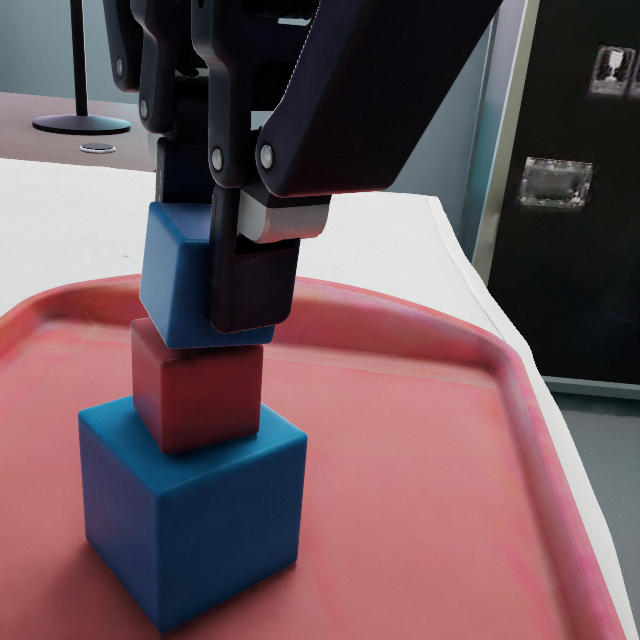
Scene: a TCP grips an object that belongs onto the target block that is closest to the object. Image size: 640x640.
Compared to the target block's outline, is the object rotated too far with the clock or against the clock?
with

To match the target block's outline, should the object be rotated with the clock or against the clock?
against

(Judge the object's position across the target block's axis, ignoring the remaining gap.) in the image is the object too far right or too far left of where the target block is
too far right

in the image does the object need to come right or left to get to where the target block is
left

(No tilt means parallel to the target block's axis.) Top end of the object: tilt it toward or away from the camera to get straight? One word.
away

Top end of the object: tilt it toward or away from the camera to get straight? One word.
away

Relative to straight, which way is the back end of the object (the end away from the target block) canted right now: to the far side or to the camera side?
Camera side

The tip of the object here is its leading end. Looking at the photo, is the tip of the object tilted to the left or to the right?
To the left.

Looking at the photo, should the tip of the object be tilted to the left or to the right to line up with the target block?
To the right.

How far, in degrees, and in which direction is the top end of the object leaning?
7° to the right

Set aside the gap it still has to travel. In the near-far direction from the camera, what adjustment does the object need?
Move it farther from the camera.
